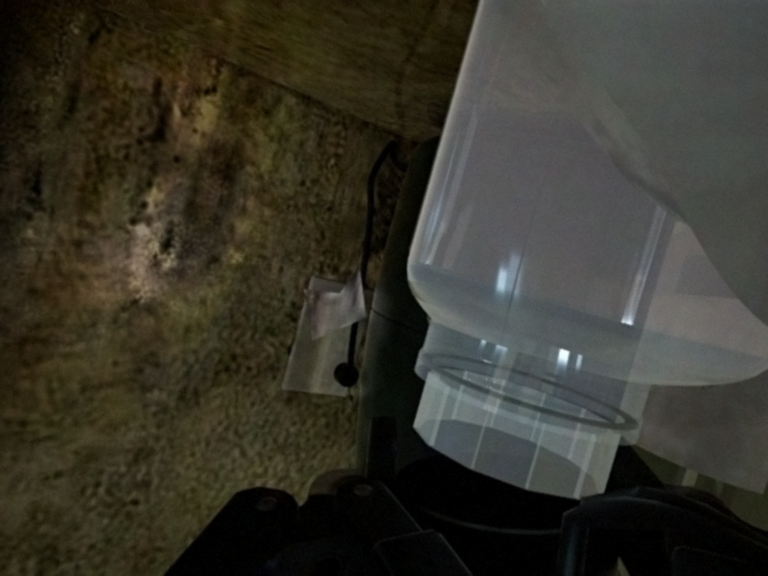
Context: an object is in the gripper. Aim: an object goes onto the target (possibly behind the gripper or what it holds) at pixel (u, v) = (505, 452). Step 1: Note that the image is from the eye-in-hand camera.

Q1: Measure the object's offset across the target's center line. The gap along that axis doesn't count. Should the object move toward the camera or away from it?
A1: away

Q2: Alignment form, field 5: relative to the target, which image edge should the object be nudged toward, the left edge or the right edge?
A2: Left edge

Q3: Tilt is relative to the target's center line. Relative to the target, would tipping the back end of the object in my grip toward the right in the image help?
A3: No
